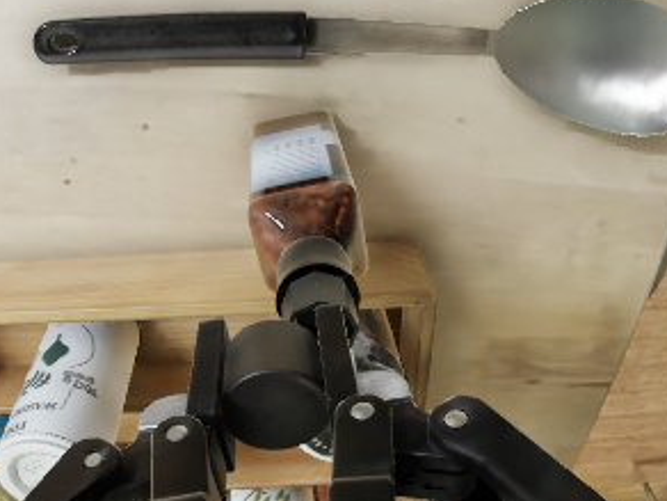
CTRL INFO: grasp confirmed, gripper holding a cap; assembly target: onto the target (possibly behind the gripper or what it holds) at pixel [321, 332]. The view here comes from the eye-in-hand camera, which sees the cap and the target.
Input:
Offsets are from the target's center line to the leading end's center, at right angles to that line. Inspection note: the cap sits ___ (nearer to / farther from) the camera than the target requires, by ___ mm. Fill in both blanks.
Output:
Nearer to, 2.9 mm
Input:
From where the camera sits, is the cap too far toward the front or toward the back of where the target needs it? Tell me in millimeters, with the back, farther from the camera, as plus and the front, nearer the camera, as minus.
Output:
-2.9 mm
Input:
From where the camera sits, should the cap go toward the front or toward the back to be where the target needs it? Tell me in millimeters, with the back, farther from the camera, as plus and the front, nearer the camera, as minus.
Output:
+2.9 mm
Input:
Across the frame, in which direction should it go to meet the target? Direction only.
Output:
right
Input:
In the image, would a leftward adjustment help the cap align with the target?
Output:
No
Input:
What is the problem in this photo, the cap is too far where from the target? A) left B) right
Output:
A
